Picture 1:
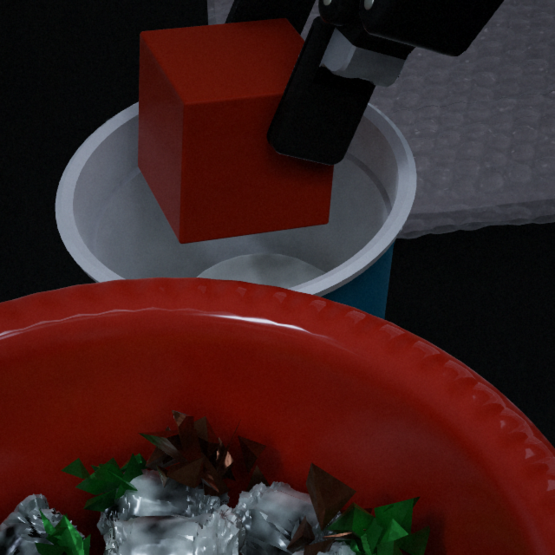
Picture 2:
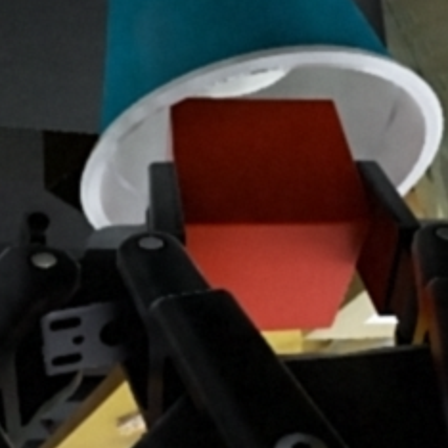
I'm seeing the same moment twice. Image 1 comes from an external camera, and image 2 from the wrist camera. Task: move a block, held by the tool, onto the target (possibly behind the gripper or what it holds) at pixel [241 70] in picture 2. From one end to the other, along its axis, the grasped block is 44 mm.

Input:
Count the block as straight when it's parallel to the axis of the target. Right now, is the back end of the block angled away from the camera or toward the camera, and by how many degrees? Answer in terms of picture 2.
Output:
Toward the camera, 13 degrees
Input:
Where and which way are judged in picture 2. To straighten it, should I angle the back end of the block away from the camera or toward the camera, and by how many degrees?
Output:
Away from the camera, 13 degrees
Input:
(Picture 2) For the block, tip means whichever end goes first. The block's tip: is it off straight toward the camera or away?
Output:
Away, by 13°.
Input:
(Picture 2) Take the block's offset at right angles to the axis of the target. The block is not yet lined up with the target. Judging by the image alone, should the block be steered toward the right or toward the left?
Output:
Toward the right
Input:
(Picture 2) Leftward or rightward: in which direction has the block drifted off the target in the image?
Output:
Leftward
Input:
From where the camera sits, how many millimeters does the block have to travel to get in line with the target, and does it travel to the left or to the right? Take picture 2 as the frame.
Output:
5.7 mm, to the right
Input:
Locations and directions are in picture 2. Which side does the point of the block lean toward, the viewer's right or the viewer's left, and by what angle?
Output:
The viewer's right, 3°
